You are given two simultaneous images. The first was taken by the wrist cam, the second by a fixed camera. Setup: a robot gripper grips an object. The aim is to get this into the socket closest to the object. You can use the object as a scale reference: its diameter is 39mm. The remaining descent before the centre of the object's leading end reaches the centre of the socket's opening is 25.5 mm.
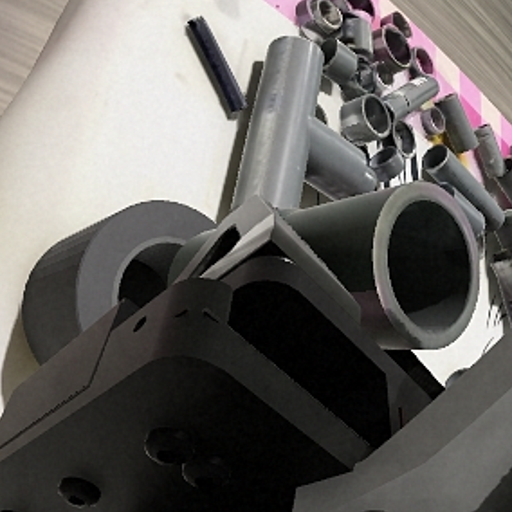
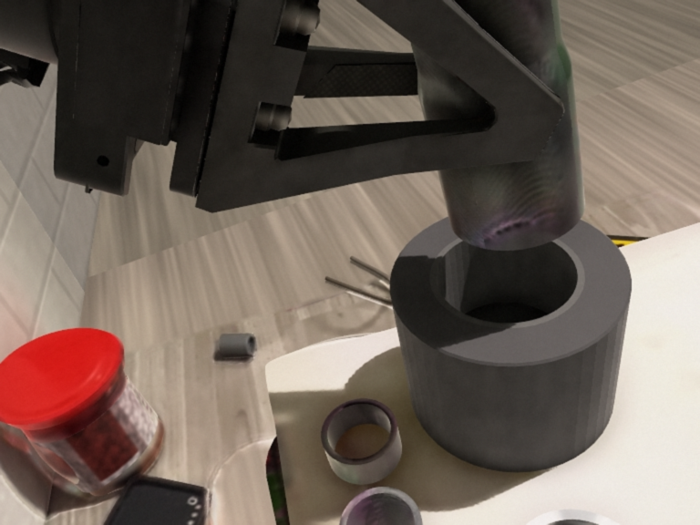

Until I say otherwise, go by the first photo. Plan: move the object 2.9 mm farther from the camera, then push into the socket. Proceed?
Not yet. That move goes the wrong way. Tilt the object's tail end 2° up in the image and 7° farther from the camera, pivoting on its leading end. Move the object 2.9 mm closer to the camera. Then push it straight in.

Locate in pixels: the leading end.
(220, 287)

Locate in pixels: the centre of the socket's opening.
(172, 302)

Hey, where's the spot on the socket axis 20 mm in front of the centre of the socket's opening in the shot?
(204, 296)

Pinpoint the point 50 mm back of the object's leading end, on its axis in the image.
(317, 277)

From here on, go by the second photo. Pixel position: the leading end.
(515, 210)

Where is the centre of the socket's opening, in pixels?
(504, 273)

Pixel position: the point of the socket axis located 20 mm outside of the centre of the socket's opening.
(503, 225)

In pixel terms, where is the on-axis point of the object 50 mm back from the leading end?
(486, 48)

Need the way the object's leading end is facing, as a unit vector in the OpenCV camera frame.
[0.29, 0.76, 0.58]

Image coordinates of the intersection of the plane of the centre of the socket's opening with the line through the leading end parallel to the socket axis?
(515, 273)

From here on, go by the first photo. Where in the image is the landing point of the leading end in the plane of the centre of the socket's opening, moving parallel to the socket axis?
(178, 295)
